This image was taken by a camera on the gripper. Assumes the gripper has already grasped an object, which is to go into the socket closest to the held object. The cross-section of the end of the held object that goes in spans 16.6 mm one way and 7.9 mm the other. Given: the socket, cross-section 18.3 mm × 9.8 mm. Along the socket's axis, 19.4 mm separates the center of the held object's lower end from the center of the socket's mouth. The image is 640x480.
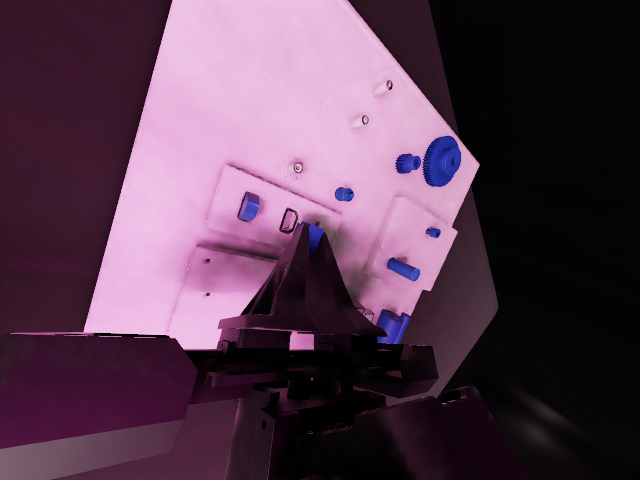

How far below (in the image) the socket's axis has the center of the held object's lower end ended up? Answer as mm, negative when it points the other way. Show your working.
Leading end at (298, 233), socket at (289, 221)
Gap along the axis ≈ 19.4 mm
Pushed straight in, it lands at (290, 228)
Its miss has a component of 6.9 px down in the image
Scale that way ≈ 1.07 px/mm
Offset = 6.9 / 1.07 = 6.4 mm
Final answer: 6.4
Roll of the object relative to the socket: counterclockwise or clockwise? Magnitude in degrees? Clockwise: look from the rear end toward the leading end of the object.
clockwise, 3°
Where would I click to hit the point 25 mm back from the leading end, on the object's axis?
(311, 239)
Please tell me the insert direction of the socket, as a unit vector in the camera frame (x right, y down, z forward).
[-0.46, -0.27, 0.85]
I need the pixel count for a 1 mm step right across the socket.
1.1
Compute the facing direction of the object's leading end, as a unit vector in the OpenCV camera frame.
[-0.48, -0.22, 0.85]
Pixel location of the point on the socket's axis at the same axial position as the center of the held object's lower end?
(296, 225)
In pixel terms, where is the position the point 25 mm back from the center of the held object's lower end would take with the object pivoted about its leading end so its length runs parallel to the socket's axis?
(310, 241)
